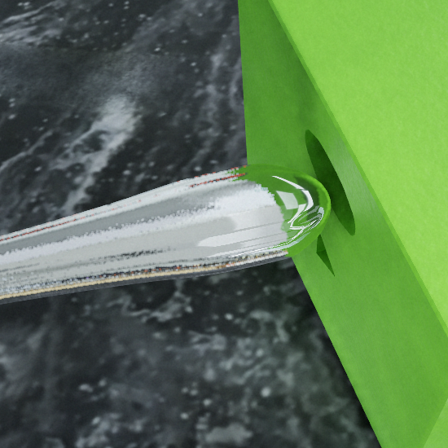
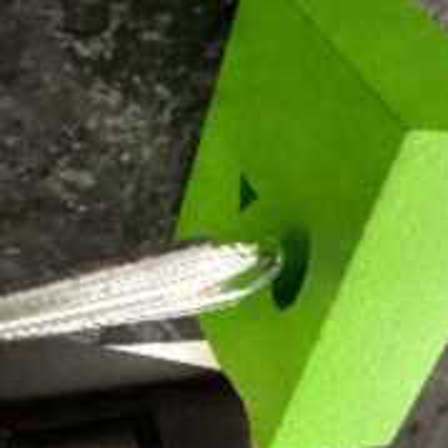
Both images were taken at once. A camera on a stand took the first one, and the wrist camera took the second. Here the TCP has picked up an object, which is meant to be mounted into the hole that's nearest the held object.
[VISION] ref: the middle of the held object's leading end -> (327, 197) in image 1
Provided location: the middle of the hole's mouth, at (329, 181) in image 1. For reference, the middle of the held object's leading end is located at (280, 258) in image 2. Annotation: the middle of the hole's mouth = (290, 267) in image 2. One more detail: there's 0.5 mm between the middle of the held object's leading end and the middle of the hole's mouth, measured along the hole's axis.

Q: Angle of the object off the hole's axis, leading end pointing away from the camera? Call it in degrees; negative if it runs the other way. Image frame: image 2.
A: 8
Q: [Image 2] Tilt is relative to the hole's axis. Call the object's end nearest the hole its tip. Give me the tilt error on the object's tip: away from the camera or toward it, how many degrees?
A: Away from the camera, 8°
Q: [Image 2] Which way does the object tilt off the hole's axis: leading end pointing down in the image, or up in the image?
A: up
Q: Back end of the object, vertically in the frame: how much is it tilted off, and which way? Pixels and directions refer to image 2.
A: 7°, down
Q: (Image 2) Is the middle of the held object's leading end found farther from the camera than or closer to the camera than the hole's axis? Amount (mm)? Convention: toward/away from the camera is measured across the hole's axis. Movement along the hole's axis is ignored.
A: 3.7 mm farther
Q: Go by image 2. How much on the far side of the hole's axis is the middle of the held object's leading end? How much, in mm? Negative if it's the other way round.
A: 3.7
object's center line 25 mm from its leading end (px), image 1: (210, 225)
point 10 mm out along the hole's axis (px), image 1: (282, 198)
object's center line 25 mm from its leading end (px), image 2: (192, 274)
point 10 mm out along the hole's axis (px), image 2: (252, 269)
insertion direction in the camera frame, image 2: [0.90, -0.02, 0.44]
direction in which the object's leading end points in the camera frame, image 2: [0.81, -0.13, 0.57]
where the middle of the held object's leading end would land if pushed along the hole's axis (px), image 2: (282, 258)
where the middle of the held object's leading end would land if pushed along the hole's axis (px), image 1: (329, 196)
